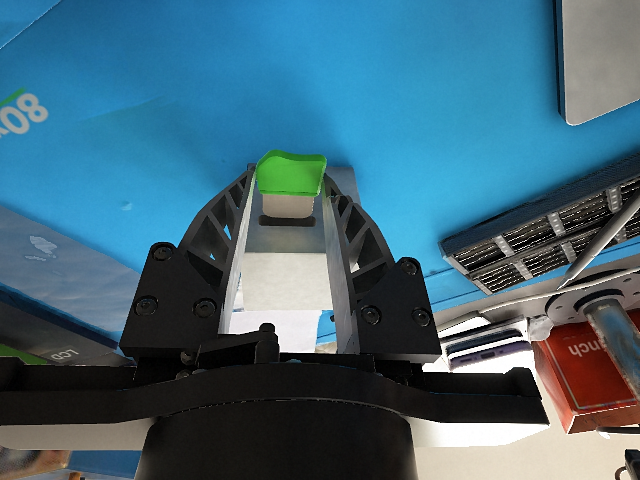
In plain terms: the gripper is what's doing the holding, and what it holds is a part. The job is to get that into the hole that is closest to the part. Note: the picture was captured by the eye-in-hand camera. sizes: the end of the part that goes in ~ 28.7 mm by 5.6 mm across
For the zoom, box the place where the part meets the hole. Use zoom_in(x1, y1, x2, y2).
zoom_in(230, 110, 390, 270)
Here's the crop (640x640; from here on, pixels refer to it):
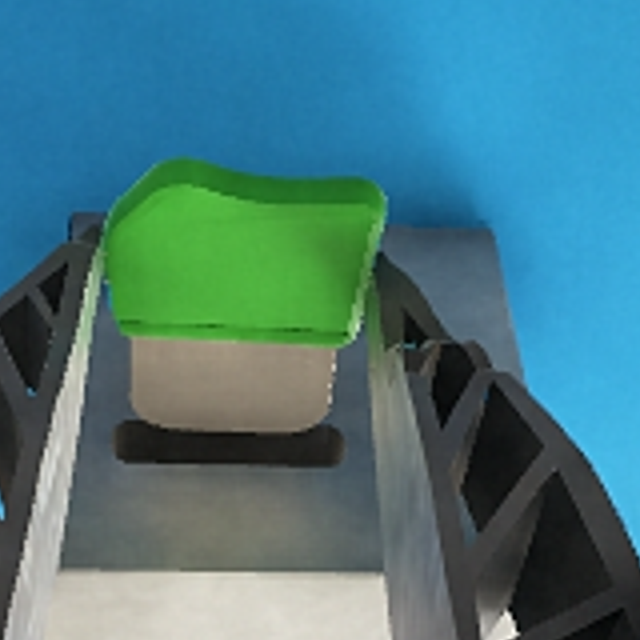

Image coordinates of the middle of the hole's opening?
(229, 443)

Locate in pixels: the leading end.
(228, 430)

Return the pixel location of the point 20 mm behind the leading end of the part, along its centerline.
(234, 339)

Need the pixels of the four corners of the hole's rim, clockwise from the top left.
(111, 419), (343, 425), (347, 467), (109, 462)

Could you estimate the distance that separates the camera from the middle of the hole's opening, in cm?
19.8 cm

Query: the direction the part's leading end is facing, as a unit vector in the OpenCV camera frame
[-0.11, 0.49, 0.87]

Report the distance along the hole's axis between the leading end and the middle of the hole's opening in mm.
4.1 mm

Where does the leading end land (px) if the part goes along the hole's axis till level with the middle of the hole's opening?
(227, 453)

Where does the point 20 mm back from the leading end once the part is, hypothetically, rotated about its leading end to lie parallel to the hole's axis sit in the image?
(235, 312)

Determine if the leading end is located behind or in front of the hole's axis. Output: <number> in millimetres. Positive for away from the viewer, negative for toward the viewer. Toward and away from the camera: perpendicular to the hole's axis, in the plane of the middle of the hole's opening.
-1.8

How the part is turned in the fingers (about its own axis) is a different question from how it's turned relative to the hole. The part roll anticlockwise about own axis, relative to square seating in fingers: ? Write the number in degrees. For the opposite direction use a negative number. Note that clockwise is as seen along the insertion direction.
0

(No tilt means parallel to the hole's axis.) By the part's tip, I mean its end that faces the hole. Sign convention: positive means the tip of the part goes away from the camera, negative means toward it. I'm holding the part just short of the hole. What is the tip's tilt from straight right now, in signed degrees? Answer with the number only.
13

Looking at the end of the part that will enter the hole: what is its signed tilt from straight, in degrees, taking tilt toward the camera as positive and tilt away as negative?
-13°

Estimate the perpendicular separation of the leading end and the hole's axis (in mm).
1.8
